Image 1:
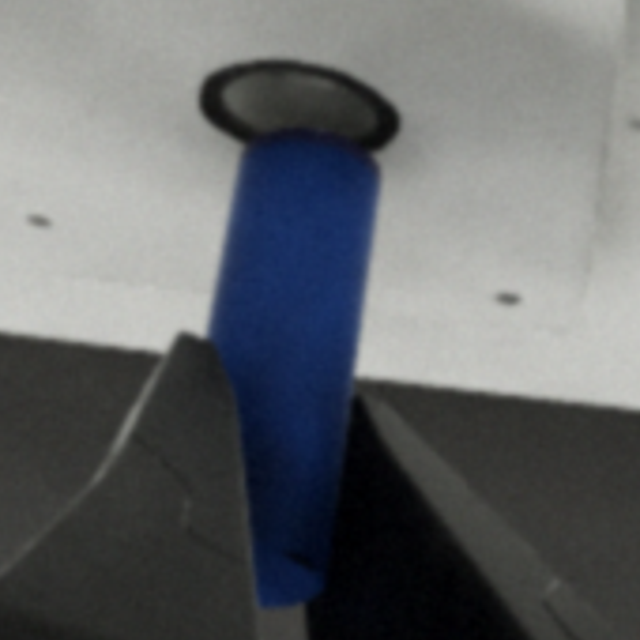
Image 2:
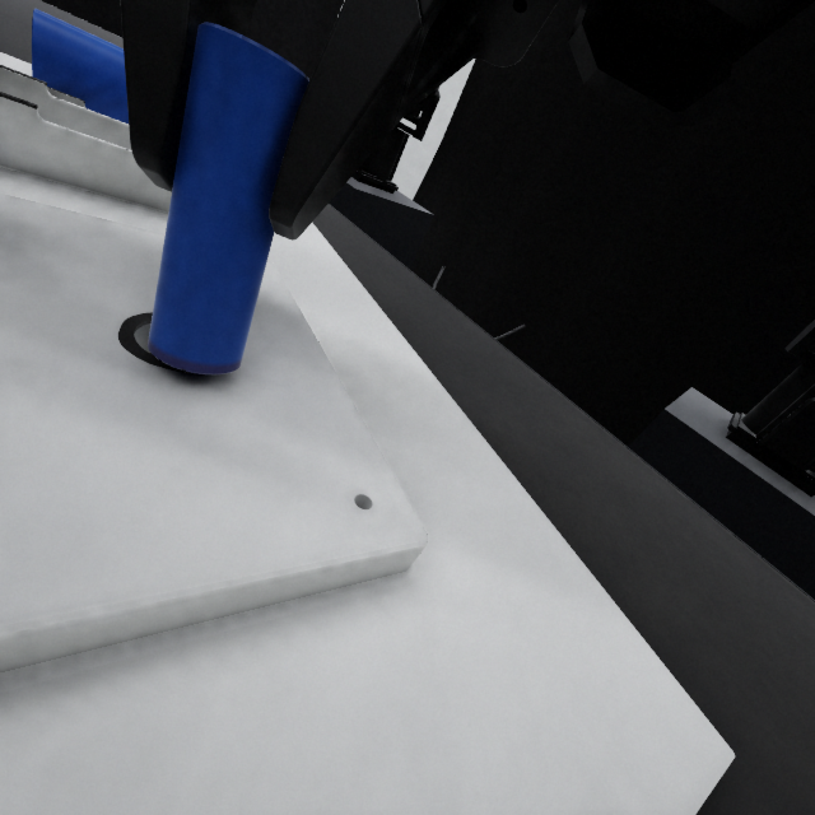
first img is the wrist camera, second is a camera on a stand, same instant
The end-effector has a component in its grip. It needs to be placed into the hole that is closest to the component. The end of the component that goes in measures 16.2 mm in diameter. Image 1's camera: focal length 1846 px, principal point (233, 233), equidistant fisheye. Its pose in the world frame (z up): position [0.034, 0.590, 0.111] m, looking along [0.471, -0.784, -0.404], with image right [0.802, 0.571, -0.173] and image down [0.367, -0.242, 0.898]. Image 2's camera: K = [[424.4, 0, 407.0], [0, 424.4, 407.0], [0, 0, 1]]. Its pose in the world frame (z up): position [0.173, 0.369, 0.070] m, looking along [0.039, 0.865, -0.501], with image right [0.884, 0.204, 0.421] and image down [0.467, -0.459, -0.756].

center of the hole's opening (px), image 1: (298, 112)
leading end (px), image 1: (310, 168)
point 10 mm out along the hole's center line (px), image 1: (283, 194)
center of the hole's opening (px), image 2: (183, 340)
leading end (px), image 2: (196, 356)
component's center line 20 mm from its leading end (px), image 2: (217, 253)
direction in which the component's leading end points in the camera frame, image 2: [-0.37, 0.85, 0.37]
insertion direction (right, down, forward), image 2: [-0.42, 0.76, 0.50]
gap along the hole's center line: 2.3 mm
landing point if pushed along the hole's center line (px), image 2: (194, 365)
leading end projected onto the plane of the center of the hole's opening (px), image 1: (313, 149)
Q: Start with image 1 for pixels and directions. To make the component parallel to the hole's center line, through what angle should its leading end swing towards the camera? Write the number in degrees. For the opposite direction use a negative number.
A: +9
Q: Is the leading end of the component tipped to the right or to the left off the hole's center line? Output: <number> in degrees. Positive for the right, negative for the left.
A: 0
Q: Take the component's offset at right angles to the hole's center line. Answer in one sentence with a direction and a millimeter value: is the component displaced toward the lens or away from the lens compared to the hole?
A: It is displaced 8.3 mm away from the lens.
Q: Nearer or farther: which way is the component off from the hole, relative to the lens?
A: Farther
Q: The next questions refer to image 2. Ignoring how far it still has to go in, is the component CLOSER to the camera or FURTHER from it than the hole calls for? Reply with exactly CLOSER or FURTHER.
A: CLOSER
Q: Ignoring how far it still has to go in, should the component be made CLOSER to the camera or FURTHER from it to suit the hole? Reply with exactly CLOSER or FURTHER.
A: FURTHER
